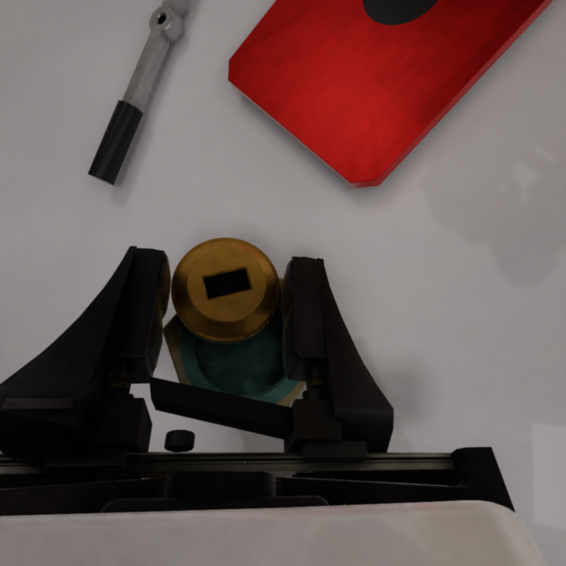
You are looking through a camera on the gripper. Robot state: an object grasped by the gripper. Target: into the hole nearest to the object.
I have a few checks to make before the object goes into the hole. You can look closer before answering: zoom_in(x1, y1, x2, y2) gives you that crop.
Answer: zoom_in(70, 190, 410, 530)
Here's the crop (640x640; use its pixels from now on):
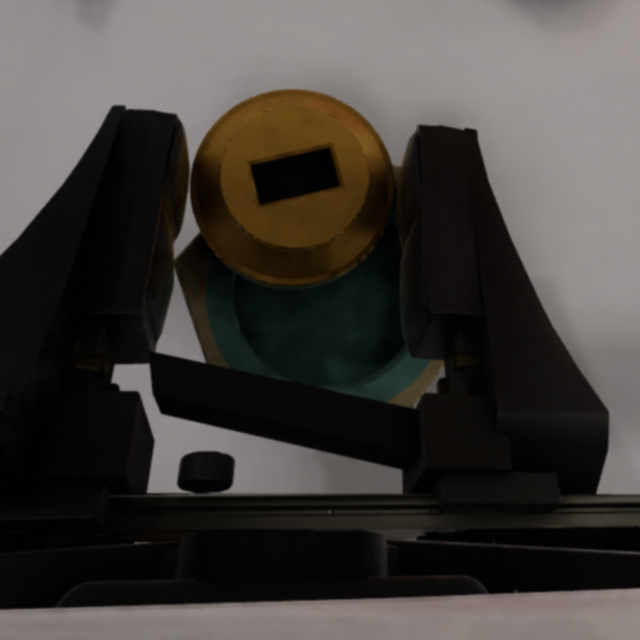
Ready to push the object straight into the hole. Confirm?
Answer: Not yet. Tilt the object's tail end 4 degrees toward the bottom of the picture, pivoting on its leading end. Move the object 9.2 mm to the right and 21.0 mm toward the bottom of the picture. Then slide it straight in.
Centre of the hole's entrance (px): [332, 288]
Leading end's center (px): [294, 193]
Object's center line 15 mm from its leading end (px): [295, 177]
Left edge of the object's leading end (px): [195, 191]
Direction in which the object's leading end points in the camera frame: [-0.16, 0.25, 0.96]
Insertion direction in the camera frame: [-0.17, 0.17, 0.97]
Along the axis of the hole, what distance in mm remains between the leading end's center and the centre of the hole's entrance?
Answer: Hard to tell from nearly end-on: roughly 0 to 15 mm. A look from the side would settle it.
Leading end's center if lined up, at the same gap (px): [333, 288]
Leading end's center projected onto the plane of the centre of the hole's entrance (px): [293, 195]
